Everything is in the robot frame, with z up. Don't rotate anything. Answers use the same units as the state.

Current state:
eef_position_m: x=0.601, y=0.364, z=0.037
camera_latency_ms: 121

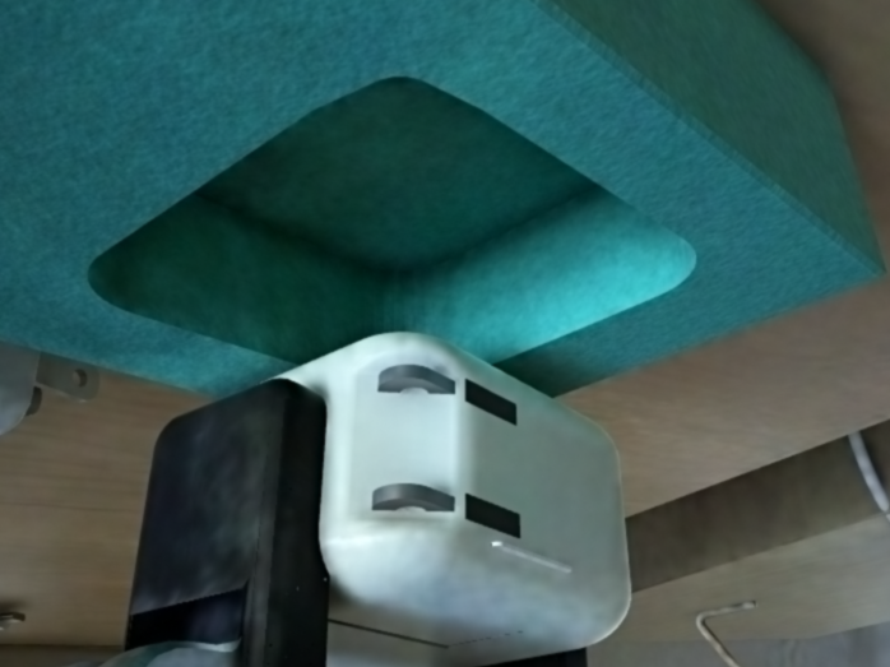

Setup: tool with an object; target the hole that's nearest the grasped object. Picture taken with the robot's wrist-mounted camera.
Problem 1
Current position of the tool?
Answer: x=0.601, y=0.364, z=0.037
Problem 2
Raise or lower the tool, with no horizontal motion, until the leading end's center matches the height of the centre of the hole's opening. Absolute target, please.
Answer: x=0.601, y=0.364, z=0.034
